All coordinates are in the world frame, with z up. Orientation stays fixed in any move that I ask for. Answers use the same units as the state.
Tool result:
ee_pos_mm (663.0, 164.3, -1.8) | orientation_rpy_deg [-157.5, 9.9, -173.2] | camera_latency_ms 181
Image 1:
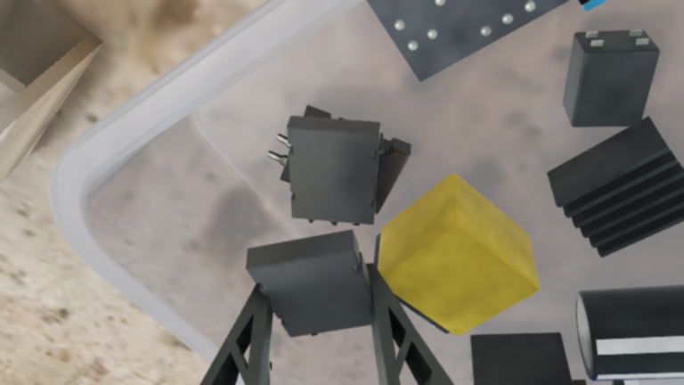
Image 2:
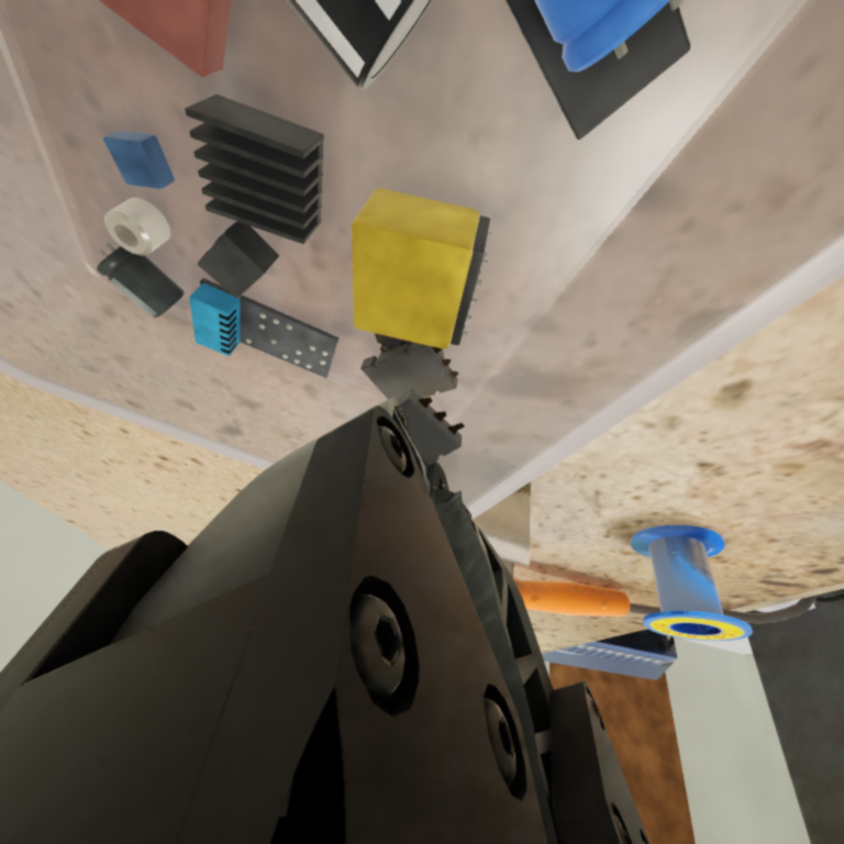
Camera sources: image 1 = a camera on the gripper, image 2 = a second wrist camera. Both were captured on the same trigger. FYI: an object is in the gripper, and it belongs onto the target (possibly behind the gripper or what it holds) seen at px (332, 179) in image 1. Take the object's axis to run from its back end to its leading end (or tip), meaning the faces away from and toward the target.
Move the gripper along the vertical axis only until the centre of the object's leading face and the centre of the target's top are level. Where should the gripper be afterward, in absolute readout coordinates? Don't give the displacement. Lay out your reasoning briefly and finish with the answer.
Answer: Now at (663.0, 164.3, -1.8)
Move by (0.0, 0.0, -24.5)
x: 663.0 + 0.0 = 663.0
y: 164.3 + 0.0 = 164.3
z: -1.8 - 24.5 = -26.3
So: (663.0, 164.3, -26.3)
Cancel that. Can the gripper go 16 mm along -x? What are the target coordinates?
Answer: (647.0, 164.3, -1.8)
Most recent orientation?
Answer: [-157.5, 9.9, -173.2]
